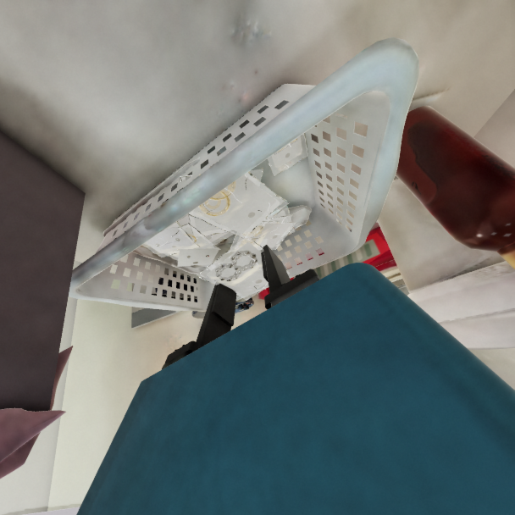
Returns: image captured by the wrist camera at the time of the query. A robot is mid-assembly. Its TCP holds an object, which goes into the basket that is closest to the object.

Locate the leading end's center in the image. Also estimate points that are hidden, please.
[248, 274]
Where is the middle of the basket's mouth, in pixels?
[243, 266]
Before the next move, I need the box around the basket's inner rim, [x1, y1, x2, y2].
[68, 64, 403, 310]
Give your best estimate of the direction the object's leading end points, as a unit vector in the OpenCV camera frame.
[-0.20, -0.73, 0.65]
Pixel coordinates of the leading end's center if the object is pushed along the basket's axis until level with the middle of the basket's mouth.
[244, 261]
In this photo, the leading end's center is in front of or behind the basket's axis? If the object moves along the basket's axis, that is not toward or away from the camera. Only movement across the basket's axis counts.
in front
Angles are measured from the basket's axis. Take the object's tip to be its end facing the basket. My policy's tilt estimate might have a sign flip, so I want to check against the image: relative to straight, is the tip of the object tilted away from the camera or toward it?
The tip is tilted away from the camera.
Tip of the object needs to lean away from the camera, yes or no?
No
